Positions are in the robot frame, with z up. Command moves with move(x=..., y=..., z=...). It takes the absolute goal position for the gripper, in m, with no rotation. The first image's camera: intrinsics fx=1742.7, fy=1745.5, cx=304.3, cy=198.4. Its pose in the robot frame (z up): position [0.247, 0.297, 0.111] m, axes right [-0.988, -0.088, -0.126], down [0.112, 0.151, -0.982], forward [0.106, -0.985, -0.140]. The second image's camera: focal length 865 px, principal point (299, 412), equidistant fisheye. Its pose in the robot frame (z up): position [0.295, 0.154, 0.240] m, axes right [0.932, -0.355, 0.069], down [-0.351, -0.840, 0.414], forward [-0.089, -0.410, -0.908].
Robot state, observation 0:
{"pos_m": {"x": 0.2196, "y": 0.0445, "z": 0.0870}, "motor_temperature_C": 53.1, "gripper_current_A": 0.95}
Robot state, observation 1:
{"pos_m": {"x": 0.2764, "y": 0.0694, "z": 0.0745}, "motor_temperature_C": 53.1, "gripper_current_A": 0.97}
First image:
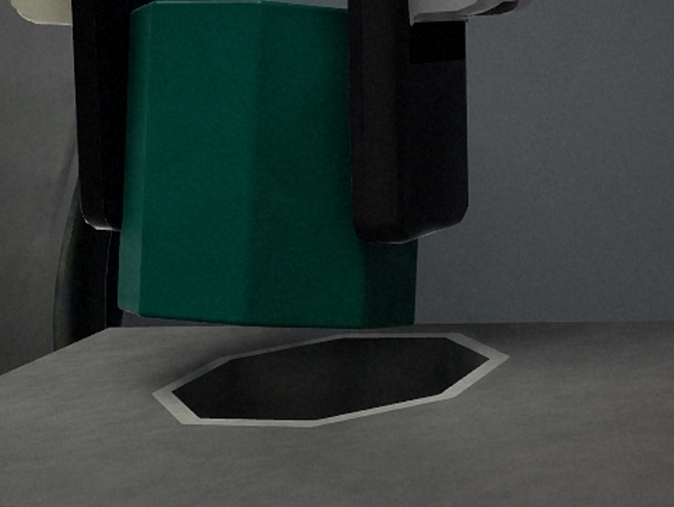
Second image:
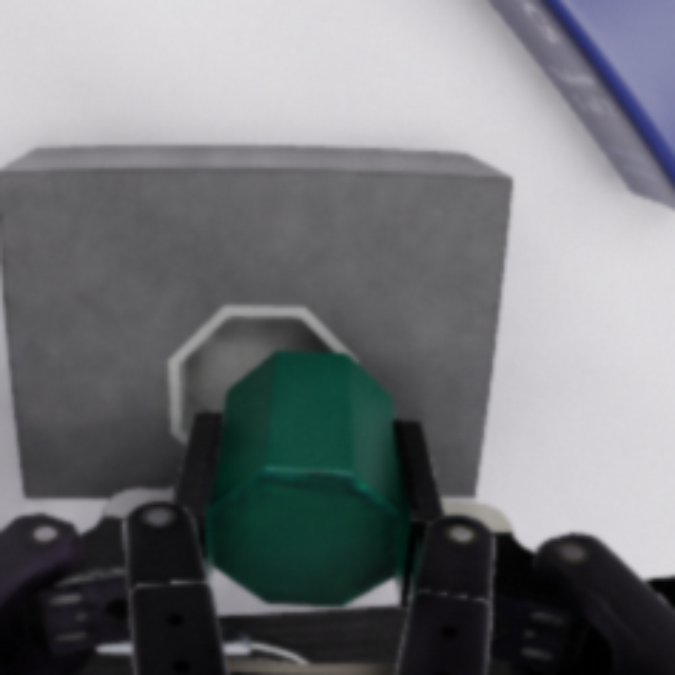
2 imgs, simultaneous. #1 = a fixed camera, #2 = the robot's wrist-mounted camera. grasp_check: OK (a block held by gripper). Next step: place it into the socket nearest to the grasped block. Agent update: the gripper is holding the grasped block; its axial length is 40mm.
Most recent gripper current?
0.97 A
